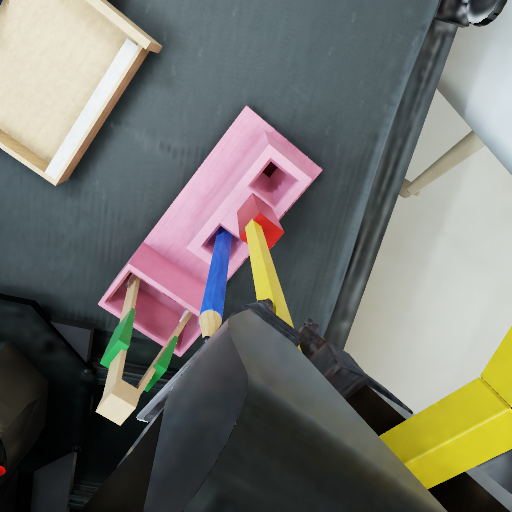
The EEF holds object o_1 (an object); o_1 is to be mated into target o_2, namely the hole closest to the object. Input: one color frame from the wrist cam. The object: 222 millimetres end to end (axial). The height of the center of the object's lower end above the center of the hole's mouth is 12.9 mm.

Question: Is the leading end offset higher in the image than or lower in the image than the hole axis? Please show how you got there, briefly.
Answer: Leading end at (254, 209), hole at (272, 184)
Gap along the axis ≈ 12.9 mm
Pushed straight in, it lands at (254, 204)
Its miss has a component of 20.2 px down in the image
Scale that way ≈ 1.6 px/mm
Offset = 20.2 / 1.6 = 12.6 mm
Answer: Lower

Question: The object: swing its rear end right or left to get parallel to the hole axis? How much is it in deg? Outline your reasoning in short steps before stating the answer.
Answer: Leading end at (254, 209)
50 mm back along its center line: (260, 229)
If it were straight, that would be at (255, 237)
The difference has a component of 5.1 px right
At about 2.07 px/mm, that's 5.1 / 2.07 = 2.5 mm
Its rear end leans asin(2.5 / 50) = 3° that way, so its leading end points left
Answer: Left, 3°

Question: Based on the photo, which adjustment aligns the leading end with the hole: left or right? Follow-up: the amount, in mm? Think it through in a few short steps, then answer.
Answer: Leading end at (254, 209), hole at (272, 184)
Gap along the axis ≈ 12.9 mm
Pushed straight in, it lands at (254, 204)
Its miss has a component of 18.7 px left
Scale that way ≈ 1.63 px/mm
Offset = 18.7 / 1.63 = 11.5 mm
Answer: Right, 11.5 mm

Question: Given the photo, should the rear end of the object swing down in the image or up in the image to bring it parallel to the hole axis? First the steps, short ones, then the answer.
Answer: Leading end at (254, 209)
50 mm back along its center line: (260, 229)
If it were straight, that would be at (255, 237)
The difference has a component of 7.5 px up in the image
At about 1.96 px/mm, that's 7.5 / 1.96 = 3.8 mm
Its rear end leans asin(3.8 / 50) = 4° that way, so its leading end points down in the image
Answer: Down
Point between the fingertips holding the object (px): (277, 322)
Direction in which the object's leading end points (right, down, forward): [-0.06, -0.29, 0.95]
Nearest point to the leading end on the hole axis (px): (274, 188)
